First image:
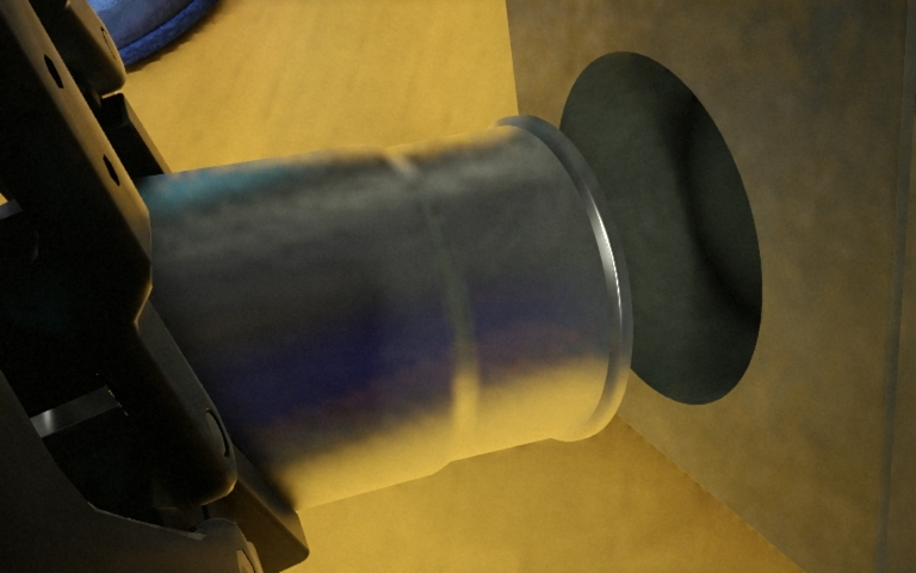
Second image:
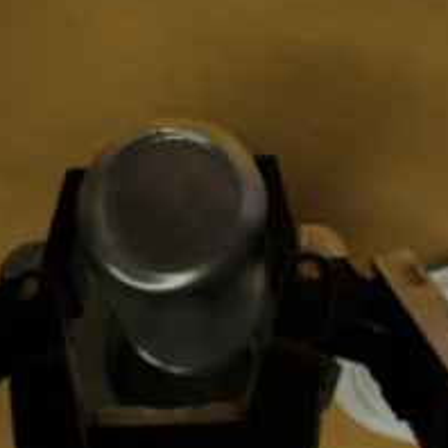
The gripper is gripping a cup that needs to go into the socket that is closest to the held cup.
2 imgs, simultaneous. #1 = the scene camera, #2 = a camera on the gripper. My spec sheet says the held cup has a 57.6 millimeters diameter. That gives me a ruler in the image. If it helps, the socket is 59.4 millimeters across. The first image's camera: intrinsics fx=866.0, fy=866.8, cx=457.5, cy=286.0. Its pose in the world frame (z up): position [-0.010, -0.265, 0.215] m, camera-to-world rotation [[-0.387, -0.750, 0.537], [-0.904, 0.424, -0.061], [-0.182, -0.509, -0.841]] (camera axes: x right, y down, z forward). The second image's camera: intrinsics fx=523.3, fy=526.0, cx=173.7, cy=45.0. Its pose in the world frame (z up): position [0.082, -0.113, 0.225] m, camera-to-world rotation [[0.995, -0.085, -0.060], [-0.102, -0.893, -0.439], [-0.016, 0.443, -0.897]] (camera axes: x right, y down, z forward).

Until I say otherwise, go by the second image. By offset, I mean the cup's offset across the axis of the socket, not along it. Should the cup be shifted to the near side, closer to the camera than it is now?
Yes
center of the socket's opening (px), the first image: [641, 233]
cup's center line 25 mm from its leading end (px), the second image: [184, 267]
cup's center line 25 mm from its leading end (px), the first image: [406, 306]
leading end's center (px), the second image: [189, 289]
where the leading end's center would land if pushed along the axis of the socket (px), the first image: [607, 258]
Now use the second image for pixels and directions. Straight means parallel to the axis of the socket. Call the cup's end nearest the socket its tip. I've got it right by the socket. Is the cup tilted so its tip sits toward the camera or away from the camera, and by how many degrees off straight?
Tip away from the camera, 6°
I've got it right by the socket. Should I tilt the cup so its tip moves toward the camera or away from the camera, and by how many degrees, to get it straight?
Tip toward the camera, 6°
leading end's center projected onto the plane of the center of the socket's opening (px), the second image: [192, 304]
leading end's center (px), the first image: [537, 279]
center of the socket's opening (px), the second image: [178, 341]
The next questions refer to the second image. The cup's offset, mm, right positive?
8.6 mm
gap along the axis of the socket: 14.3 mm
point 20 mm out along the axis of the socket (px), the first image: [534, 264]
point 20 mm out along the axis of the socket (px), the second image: [173, 321]
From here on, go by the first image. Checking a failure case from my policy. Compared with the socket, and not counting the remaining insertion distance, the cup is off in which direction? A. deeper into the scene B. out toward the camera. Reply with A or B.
A
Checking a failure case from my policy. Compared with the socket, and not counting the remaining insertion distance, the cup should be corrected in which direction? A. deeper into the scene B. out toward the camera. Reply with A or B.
B
